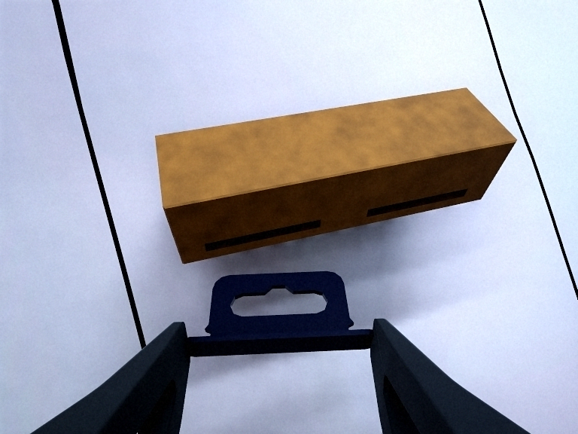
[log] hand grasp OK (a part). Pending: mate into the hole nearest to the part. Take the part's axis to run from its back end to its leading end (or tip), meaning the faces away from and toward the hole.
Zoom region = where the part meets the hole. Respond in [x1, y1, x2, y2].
[130, 130, 350, 350]
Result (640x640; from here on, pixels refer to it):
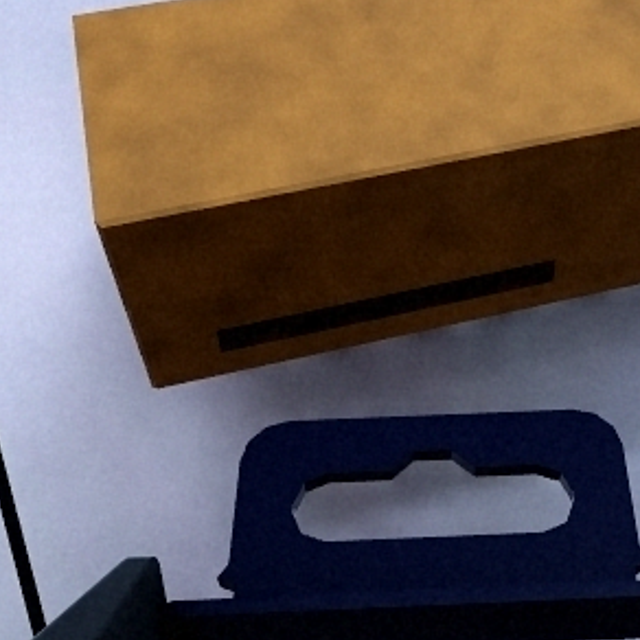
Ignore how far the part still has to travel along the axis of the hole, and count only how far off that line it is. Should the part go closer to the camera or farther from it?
Farther
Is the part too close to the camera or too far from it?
Too close
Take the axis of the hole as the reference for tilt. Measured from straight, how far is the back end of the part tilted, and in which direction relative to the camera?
7°, toward the camera
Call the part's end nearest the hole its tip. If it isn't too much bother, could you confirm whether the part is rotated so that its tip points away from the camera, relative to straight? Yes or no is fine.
Yes
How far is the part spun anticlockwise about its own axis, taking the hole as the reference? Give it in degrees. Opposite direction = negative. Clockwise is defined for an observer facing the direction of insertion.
1
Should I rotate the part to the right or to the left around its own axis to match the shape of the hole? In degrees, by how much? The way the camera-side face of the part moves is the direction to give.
1° right
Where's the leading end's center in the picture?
[431, 419]
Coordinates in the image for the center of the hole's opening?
[391, 305]
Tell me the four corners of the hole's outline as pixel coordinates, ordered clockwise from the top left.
[215, 331], [555, 259], [552, 281], [220, 352]
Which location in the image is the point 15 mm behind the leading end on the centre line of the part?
[434, 541]
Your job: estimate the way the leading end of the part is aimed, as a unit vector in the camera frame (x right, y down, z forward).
[-0.04, -0.72, 0.69]
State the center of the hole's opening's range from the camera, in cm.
14.6 cm
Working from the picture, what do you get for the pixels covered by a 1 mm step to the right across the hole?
7.9
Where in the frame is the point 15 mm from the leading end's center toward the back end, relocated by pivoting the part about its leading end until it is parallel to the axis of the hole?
[468, 542]
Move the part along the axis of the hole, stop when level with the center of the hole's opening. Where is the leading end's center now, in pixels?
[385, 269]
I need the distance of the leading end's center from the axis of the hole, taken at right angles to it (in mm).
7.6
